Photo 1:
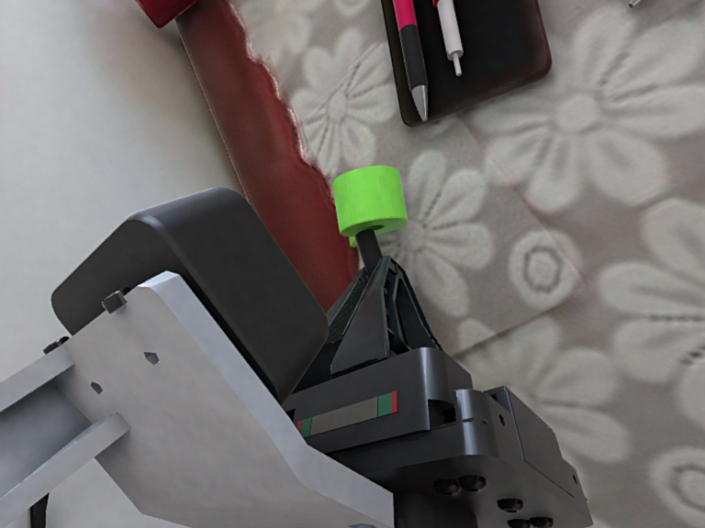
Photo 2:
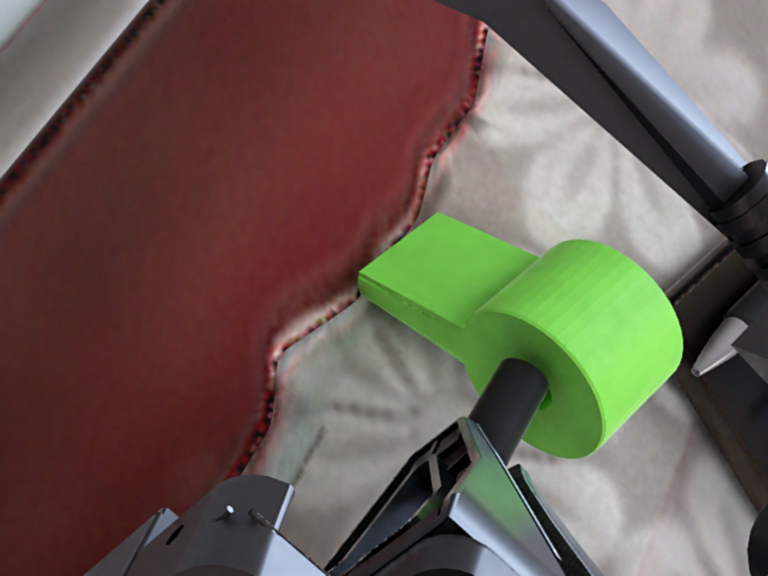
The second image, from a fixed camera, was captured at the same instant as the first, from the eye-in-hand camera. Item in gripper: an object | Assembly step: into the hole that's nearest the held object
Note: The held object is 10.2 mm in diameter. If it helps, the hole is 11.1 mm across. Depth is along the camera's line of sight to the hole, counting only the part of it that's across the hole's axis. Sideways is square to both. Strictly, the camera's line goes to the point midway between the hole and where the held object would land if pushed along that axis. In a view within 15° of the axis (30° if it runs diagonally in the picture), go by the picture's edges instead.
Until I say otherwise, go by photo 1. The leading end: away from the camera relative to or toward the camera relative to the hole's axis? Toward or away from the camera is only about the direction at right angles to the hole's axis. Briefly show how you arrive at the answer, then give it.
Photo 1: leading end at (364, 234), hole at (373, 228)
Photo 2: leading end at (523, 377), hole at (528, 386)
Let g be the gap along the axis, d the offset away from photo 1's camera, and s the offset to the right in photo 1
s ≈ -5.1 mm
In photo 1 it looks 2.2 mm out along the axis: 0.98 g + 0.22 d = 2.2
In photo 2 it looks -1.9 mm across the axis (down is positive): -0.71 d + 0.71 s = -1.9
Solving: g = 2.8 mm, d = -2.4 mm
Final answer: Toward
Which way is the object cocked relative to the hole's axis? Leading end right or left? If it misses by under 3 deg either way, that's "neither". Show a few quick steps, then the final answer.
Leading end at (364, 234)
10 mm back along its center line: (370, 251)
If it were straight, that would be at (367, 253)
The difference has a component of 3.0 px right
At about 2.04 px/mm, that's 3.0 / 2.04 = 1.5 mm
Its rear end leans asin(1.5 / 10) = 9° that way, so its leading end points left
Final answer: Left
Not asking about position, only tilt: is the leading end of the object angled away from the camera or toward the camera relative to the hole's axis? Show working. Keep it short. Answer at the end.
If it were straight, the object would be seen about 78° from end-on
It's seen about 66° from end-on
Its rear end leans 78 - 66 = 12° toward the camera, so its leading end points away from the camera
Final answer: Away
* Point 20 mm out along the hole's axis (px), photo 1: (380, 267)
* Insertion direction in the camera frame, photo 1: [-0.16, -0.98, 0.13]
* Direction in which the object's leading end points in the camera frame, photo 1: [-0.28, -0.89, 0.35]
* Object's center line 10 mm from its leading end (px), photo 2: (500, 417)
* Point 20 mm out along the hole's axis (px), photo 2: (459, 450)
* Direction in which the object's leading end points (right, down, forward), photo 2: [0.47, -0.68, 0.56]
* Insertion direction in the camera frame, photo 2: [0.69, -0.53, 0.49]
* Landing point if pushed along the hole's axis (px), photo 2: (532, 368)
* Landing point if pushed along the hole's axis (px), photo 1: (363, 228)
